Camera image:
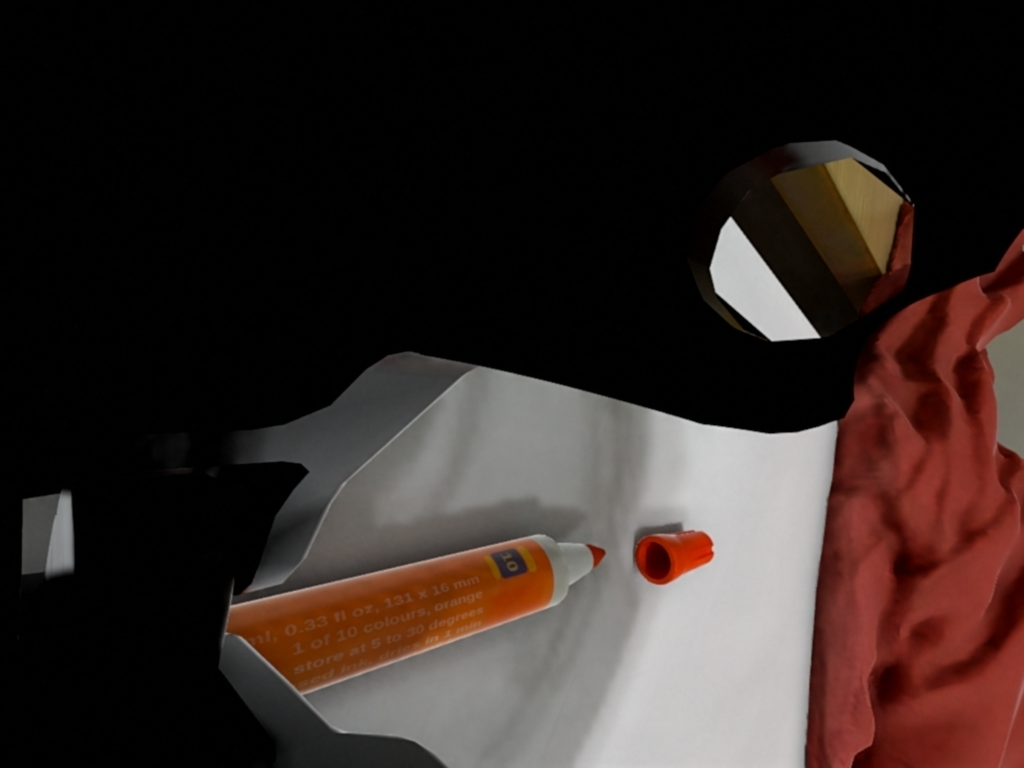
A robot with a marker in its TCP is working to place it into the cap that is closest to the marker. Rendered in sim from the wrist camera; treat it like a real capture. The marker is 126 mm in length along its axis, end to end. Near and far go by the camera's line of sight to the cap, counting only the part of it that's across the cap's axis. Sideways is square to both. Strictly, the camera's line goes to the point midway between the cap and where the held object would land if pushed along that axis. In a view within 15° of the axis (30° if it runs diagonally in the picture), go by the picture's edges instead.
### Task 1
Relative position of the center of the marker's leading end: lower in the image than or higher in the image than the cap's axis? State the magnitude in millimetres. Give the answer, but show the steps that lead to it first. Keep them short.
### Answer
Leading end at (604, 551), cap at (654, 560)
Gap along the axis ≈ 27.8 mm
Pushed straight in, it lands at (661, 537)
Its miss has a component of 20.5 px toward the top of the picture
Scale that way ≈ 3.51 px/mm
Offset = 20.5 / 3.51 = 5.8 mm
Answer: 5.8 mm higher
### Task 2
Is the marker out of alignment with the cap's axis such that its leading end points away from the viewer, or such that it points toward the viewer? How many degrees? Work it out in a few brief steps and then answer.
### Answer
Leading end at (604, 551)
50 mm back along its center line: (446, 598)
If it were straight, that would be at (450, 591)
The difference has a component of 6.3 px away from the viewer
At about 2.73 px/mm, that's 6.3 / 2.73 = 2.3 mm
Its tail end leans asin(2.3 / 50) = 3° that way, so its leading end points toward the viewer
Answer: 3° toward
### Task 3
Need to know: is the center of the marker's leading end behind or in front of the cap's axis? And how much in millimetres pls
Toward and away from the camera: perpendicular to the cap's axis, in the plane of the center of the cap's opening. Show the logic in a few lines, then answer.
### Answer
Leading end at (604, 551), cap at (654, 560)
Gap along the axis ≈ 27.8 mm
Pushed straight in, it lands at (661, 537)
Its miss has a component of 14.8 px toward the viewer
Scale that way ≈ 2.72 px/mm
Offset = 14.8 / 2.72 = 5.4 mm
Answer: 5.4 mm in front
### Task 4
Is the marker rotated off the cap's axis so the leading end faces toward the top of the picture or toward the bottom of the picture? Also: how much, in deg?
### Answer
1° up
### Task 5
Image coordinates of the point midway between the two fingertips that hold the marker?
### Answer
(36, 692)
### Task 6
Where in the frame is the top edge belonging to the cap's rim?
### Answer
(647, 542)
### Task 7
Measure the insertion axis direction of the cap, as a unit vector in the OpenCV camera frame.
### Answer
[0.75, 0.06, 0.66]
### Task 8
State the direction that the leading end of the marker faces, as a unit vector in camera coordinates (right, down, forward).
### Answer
[0.77, 0.02, 0.64]
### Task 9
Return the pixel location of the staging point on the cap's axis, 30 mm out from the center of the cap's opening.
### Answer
(591, 579)
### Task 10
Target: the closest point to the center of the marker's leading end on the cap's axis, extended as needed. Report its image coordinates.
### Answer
(596, 578)
